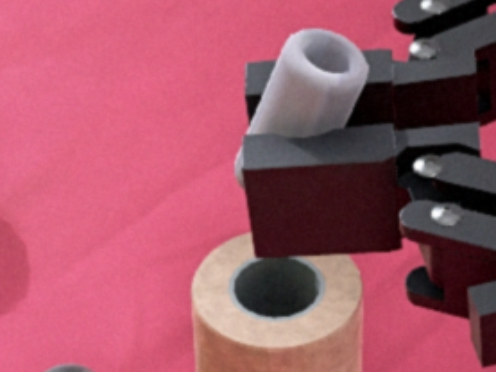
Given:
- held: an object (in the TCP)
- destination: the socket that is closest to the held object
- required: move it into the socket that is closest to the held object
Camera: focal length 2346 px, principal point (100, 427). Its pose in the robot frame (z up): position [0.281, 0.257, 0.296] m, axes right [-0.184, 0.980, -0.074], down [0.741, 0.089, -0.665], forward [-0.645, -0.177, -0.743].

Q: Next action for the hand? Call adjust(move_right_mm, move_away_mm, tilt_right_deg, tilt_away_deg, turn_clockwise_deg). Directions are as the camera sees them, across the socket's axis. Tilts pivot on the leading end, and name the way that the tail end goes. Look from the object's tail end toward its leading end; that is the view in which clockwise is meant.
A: adjust(0.3, 2.5, -19, 0, 0)
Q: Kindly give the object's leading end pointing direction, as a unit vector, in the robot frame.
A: [0.04, -0.33, -0.94]
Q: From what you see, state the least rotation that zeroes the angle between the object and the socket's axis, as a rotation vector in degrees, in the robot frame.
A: [19, 3, 0]
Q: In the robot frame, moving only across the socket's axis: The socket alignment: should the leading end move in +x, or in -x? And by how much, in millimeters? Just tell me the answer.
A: 3 mm -x
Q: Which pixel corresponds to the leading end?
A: (272, 181)
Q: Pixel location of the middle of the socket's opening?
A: (276, 286)
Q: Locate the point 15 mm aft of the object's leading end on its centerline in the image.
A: (305, 106)
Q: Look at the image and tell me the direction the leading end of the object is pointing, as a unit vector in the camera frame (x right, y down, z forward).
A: [-0.26, 0.63, 0.73]
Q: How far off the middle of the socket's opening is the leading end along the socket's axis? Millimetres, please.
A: 24 mm
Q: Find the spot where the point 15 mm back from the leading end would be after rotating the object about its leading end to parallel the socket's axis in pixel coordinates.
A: (270, 103)
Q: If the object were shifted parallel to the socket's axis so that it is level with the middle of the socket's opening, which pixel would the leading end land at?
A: (275, 298)
